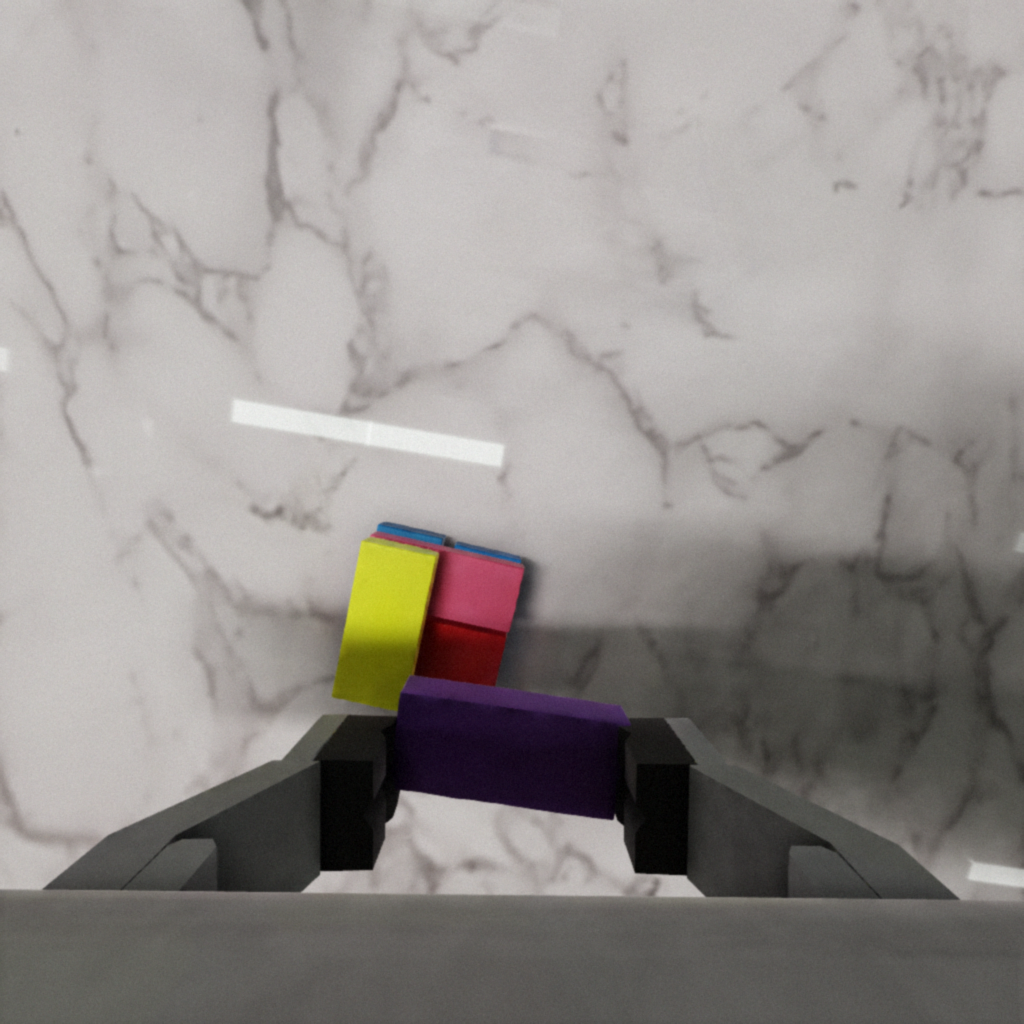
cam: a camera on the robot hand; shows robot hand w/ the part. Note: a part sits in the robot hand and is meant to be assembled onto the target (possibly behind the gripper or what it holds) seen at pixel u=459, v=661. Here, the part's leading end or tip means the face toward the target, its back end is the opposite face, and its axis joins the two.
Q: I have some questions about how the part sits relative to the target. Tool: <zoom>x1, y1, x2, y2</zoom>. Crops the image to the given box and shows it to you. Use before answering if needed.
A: <zoom>360, 500, 710, 850</zoom>
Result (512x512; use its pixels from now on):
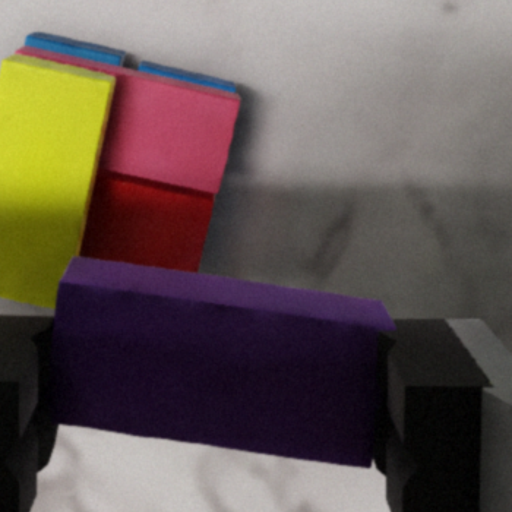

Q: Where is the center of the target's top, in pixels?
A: (144, 236)

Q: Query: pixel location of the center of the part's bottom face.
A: (217, 342)

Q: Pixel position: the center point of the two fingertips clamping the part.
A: (213, 362)

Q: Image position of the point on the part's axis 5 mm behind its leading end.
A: (217, 367)

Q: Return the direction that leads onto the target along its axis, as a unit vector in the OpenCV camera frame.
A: [-0.01, -0.10, 0.99]

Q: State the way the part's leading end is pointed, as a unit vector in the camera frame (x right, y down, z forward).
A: [0.00, -0.10, 0.99]

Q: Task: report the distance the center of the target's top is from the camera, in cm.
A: 12.5 cm

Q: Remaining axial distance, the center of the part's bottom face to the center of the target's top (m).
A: 0.0325 m

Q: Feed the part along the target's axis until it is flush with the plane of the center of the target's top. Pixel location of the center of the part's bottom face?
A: (216, 235)

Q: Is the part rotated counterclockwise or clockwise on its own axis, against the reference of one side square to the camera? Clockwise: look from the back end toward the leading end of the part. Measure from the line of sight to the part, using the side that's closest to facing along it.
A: Clockwise

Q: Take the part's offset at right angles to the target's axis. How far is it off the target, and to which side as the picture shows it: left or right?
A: 13.5 mm to the right

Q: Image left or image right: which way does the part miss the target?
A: Image right

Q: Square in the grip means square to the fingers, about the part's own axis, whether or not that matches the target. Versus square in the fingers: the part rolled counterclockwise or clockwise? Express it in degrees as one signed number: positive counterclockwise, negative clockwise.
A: -8.1

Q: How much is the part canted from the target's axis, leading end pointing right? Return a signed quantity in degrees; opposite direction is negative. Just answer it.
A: 0.6

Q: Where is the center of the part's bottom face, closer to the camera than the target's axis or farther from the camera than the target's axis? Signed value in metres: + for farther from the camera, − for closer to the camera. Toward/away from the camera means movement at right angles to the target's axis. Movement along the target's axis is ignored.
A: -0.0019

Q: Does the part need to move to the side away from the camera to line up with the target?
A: Yes

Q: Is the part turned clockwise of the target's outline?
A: No.

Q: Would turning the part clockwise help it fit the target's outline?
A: Yes.
